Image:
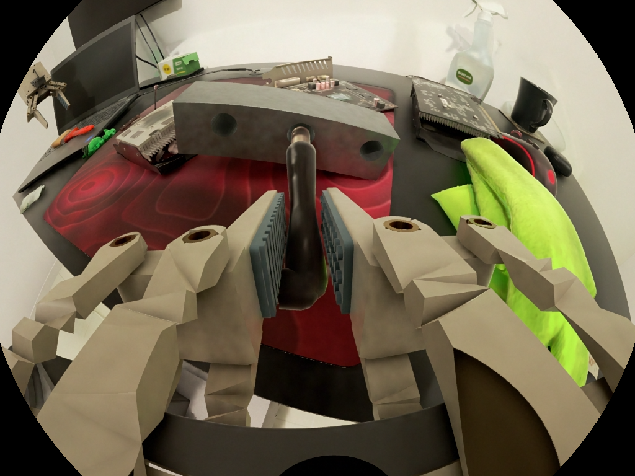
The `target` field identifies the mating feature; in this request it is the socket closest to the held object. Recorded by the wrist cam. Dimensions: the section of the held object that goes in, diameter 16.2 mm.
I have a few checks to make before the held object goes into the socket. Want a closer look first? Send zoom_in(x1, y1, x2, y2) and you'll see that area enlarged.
zoom_in(250, 110, 350, 210)
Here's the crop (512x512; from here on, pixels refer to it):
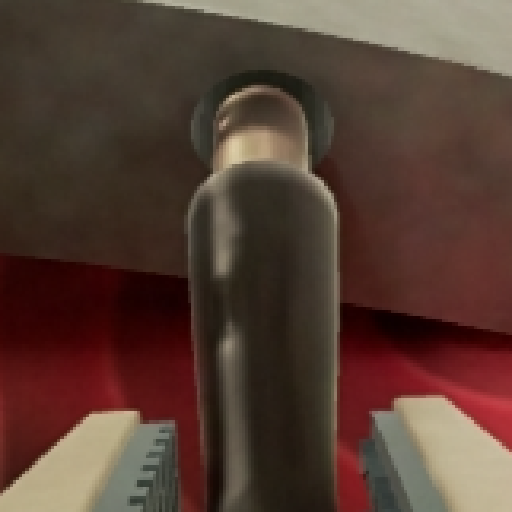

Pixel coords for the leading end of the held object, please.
(260, 117)

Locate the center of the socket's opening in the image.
(261, 130)

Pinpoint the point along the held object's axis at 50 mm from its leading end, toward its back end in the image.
(262, 383)

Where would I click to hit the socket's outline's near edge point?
(262, 69)

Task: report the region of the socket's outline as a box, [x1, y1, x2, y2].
[190, 69, 332, 188]

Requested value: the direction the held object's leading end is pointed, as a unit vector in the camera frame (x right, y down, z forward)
[-0.06, -0.82, 0.57]

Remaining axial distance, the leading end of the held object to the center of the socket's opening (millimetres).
1.9 mm

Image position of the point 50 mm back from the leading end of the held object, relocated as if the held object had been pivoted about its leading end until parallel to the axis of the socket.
(261, 382)

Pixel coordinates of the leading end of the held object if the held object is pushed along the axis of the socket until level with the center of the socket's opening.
(260, 110)

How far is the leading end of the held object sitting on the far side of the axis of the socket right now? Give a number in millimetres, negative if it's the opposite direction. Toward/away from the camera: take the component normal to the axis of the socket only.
-2.9

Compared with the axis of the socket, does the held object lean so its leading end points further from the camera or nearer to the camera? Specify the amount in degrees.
0 deg
